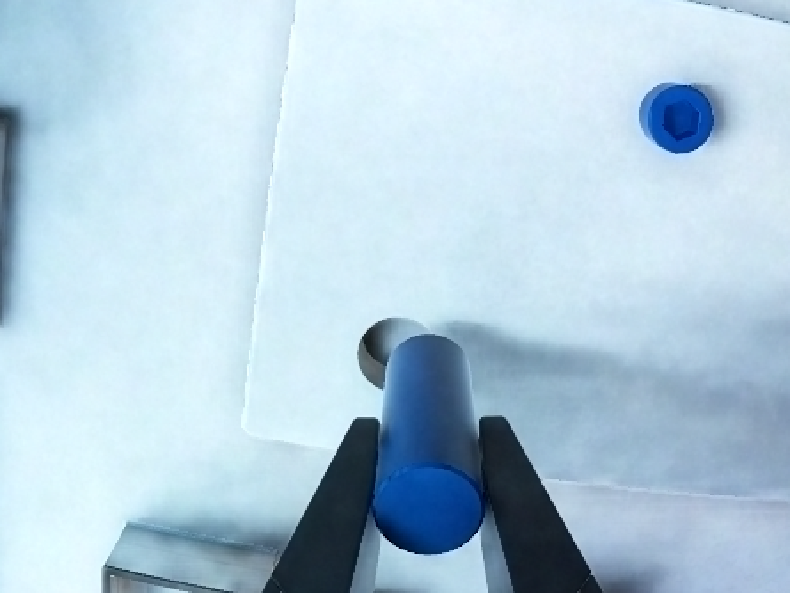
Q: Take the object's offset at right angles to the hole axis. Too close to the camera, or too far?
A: Too close.
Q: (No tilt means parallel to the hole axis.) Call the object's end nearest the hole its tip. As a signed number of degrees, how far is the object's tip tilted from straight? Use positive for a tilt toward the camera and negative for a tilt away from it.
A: +2°
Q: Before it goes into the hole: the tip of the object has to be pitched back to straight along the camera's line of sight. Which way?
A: Away from the lens
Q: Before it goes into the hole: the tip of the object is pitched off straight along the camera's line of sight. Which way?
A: Toward the lens
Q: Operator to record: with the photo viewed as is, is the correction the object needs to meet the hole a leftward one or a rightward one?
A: Leftward
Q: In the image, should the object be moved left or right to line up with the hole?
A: Left
